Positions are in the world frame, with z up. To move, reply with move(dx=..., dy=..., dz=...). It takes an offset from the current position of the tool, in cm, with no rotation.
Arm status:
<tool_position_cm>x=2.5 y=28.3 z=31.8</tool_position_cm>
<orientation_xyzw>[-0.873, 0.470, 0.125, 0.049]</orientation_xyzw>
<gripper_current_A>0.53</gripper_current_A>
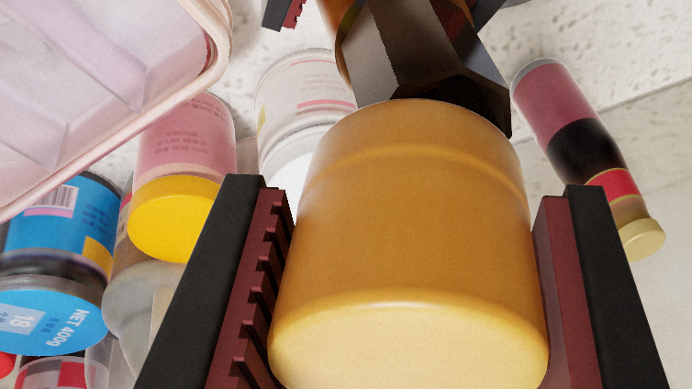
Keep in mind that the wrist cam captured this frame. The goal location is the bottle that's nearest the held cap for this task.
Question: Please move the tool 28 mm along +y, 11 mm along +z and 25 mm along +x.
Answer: move(dx=2.5, dy=2.8, dz=1.1)

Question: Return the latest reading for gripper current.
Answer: 0.53 A

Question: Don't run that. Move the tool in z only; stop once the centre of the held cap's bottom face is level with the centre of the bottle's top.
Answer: move(dx=0.0, dy=0.0, dz=-1.5)
